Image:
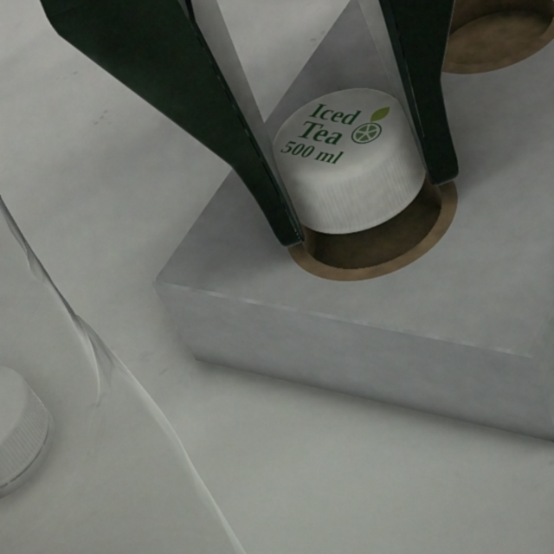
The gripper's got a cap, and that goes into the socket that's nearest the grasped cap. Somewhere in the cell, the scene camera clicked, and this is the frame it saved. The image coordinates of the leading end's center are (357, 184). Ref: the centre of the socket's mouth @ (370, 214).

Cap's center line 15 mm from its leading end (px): (337, 132)
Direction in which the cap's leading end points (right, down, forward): [0.32, 0.68, 0.66]
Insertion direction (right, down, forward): [0.32, 0.67, 0.67]
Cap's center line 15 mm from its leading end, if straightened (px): (336, 133)
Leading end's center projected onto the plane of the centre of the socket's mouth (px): (360, 192)
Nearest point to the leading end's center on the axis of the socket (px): (366, 206)
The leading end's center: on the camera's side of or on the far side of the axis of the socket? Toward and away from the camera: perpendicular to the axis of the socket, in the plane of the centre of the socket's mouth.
Far side
